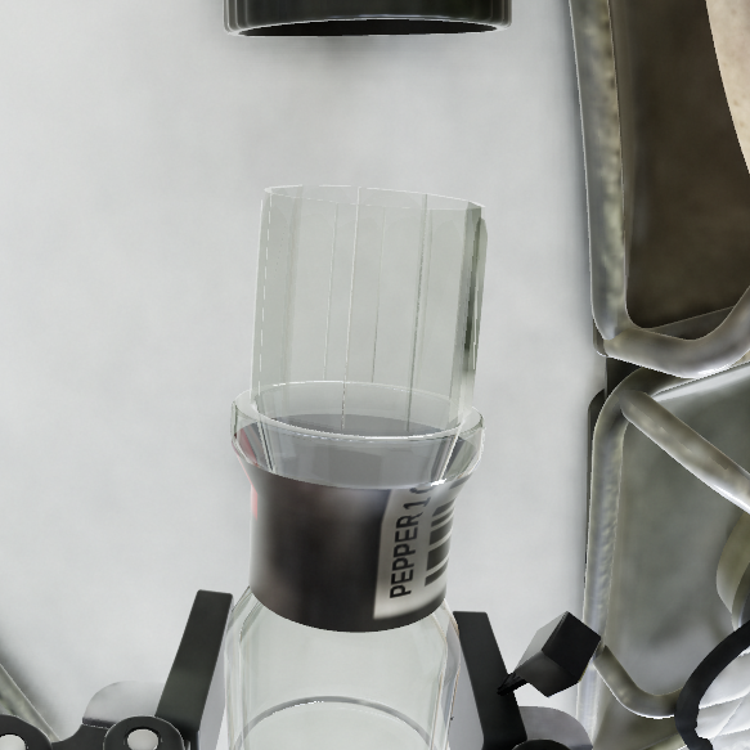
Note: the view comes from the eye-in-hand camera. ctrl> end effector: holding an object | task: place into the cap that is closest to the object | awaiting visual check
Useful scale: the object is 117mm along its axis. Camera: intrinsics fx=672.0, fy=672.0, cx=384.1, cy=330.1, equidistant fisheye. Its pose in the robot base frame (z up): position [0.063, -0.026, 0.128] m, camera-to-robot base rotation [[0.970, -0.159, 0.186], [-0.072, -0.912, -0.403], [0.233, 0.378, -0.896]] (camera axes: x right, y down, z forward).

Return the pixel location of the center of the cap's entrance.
(367, 28)
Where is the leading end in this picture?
(374, 197)
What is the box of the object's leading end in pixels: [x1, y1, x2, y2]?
[264, 184, 485, 208]
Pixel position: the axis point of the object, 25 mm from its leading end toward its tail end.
(363, 347)
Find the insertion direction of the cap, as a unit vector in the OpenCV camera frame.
[-0.01, -0.92, -0.38]
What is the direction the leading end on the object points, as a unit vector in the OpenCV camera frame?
[0.08, -0.99, -0.12]
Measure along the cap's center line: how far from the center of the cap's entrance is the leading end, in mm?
27.5 mm
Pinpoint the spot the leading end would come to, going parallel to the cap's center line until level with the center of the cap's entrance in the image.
(371, 29)
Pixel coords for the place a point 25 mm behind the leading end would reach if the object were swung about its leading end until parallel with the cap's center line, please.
(377, 337)
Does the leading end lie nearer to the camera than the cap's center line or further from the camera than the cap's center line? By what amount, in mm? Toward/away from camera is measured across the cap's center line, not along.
Unclear from this view: somewhere between 1.0 mm nearer and 14.0 mm further. I'd look again from closer, or from another side.
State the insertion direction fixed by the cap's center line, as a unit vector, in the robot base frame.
[0.06, 1.00, -0.01]
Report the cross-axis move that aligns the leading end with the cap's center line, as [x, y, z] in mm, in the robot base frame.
[-1.5, 0.1, 3.9]
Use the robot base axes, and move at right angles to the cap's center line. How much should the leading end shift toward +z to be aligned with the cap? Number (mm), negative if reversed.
3.9
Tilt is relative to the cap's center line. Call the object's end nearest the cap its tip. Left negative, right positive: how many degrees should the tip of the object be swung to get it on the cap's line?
-5°
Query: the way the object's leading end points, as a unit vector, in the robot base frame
[0.21, 0.95, -0.25]
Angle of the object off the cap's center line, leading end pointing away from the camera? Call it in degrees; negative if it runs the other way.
15
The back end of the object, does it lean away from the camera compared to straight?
No
